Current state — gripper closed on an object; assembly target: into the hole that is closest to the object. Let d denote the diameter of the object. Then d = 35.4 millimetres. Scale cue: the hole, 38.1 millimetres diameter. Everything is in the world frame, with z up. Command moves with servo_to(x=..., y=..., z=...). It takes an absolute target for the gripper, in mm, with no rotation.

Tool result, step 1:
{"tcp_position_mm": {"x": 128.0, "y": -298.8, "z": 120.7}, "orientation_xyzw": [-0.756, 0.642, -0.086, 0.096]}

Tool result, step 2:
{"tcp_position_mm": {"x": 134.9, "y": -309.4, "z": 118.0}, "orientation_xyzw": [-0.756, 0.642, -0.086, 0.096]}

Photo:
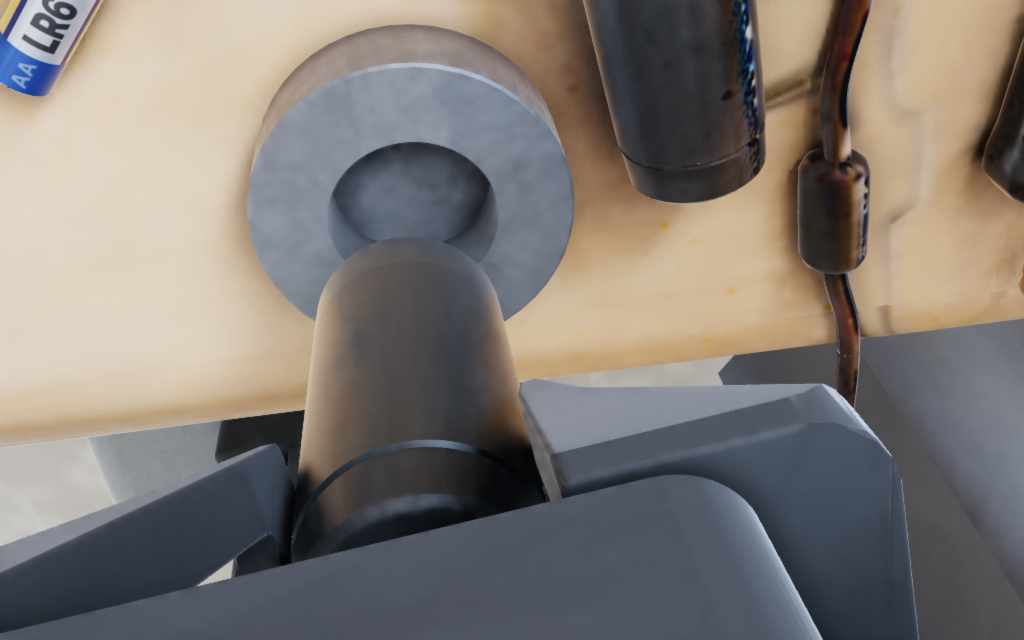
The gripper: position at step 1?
{"x": 128.0, "y": -298.8, "z": 120.7}
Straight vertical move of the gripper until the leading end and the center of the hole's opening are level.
servo_to(x=134.9, y=-309.4, z=79.4)
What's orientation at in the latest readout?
[-0.756, 0.642, -0.086, 0.096]
